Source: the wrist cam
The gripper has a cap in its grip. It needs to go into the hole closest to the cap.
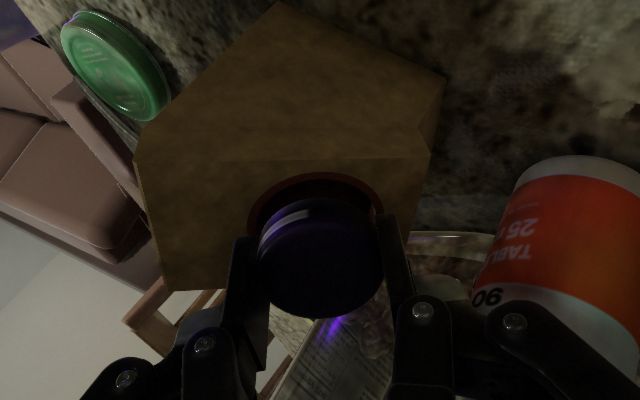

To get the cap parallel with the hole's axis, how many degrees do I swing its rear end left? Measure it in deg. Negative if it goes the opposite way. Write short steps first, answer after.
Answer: Leading end at x=319, y=246
10 mm back along its center line: x=320, y=266
If it were straight, that would be at x=323, y=269
The difference has a component of 2.3 px left
At about 3.16 px/mm, that's 2.3 / 3.16 = 0.7 mm
Its rear end leans asin(0.7 / 10) = 4° that way, so its leading end points right
=> -4

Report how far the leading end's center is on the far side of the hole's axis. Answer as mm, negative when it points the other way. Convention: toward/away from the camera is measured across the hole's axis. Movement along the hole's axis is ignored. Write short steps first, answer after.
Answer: Leading end at x=319, y=246, hole at x=316, y=226
Gap along the axis ≈ 9.4 mm
Pushed straight in, it lands at x=316, y=226
Its miss has a component of 0.5 px away from the camera
Scale that way ≈ 2.01 px/mm
Offset = 0.5 / 2.01 = 0.2 mm
=> 0.2

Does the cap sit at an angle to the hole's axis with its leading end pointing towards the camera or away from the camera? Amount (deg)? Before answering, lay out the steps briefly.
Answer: If it were straight, the cap would be seen about 48° from end-on
It's seen about 40° from end-on
Its rear end leans 48 - 40 = 8° towards the camera, so its leading end points away from the camera
=> 8 degrees away
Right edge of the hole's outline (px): x=375, y=216
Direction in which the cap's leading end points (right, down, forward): [-0.03, -0.56, 0.83]
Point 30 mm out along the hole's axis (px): x=327, y=296
